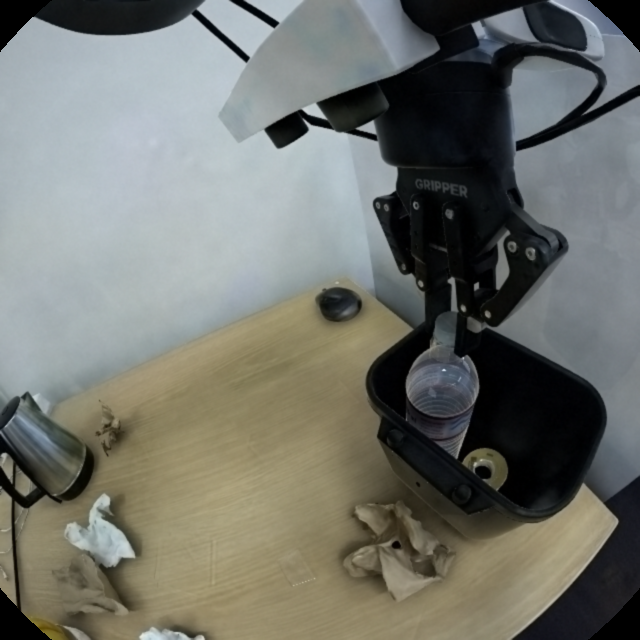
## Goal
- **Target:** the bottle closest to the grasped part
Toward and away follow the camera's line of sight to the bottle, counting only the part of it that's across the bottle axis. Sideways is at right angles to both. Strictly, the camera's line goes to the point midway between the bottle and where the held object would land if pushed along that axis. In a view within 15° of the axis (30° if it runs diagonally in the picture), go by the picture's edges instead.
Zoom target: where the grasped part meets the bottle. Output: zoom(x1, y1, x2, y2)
zoom(400, 300, 500, 400)
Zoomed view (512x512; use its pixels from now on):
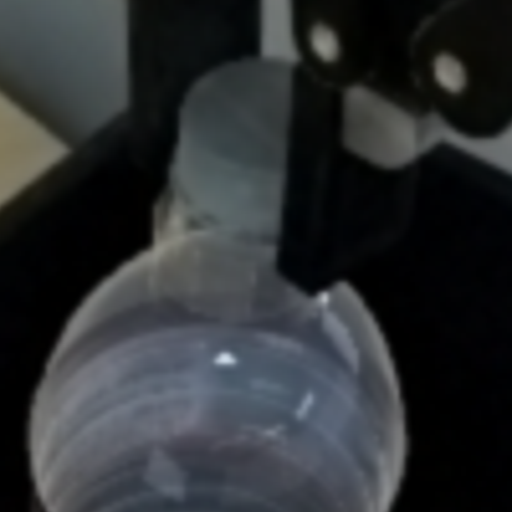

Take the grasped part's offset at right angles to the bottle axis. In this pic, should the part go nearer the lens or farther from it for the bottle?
Nearer

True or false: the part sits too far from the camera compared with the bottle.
True

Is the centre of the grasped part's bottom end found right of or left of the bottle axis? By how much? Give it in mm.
Right, 3.7 mm

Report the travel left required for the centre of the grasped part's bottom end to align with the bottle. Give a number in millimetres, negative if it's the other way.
3.7
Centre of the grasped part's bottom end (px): (268, 178)
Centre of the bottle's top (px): (240, 215)
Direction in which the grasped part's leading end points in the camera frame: [0.21, 0.79, 0.57]
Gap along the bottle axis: 2.9 mm
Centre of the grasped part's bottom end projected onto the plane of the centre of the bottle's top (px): (267, 193)
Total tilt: 0 degrees
